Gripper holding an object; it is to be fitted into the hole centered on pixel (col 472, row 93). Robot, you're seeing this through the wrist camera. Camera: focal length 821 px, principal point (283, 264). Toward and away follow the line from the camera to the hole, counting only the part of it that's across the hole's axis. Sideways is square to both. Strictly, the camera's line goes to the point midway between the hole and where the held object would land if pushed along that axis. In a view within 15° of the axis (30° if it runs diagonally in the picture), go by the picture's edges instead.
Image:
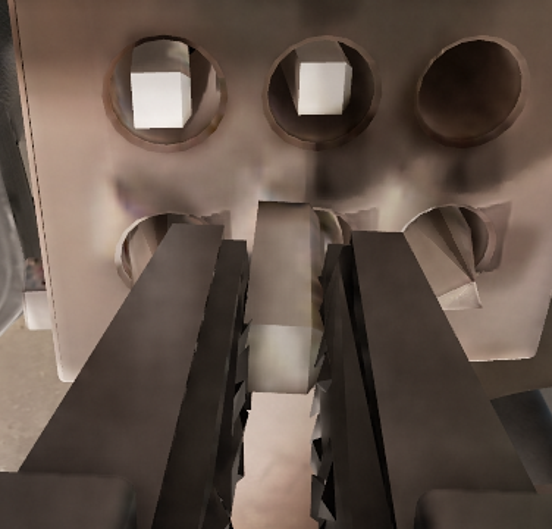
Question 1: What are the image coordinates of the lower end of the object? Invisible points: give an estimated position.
(287, 229)
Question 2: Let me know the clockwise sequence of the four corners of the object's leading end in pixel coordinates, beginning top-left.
(258, 200), (319, 203), (315, 258), (256, 255)
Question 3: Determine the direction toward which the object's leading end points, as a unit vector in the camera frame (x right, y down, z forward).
[0.02, -0.45, 0.89]
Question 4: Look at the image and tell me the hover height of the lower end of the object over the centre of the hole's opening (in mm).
13
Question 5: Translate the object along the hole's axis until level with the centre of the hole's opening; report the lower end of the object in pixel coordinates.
(272, 169)
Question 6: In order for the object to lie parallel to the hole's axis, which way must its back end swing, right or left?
right
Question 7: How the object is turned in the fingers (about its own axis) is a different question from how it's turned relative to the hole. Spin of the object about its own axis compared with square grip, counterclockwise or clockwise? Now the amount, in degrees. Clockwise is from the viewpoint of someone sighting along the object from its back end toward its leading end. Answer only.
1° clockwise
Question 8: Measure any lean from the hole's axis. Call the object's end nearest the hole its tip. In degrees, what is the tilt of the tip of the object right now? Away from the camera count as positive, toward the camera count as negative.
+9°
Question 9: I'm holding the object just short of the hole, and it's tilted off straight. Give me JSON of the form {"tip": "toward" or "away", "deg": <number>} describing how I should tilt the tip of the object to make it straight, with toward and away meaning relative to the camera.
{"tip": "toward", "deg": 9}
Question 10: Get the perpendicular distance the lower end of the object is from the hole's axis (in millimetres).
24
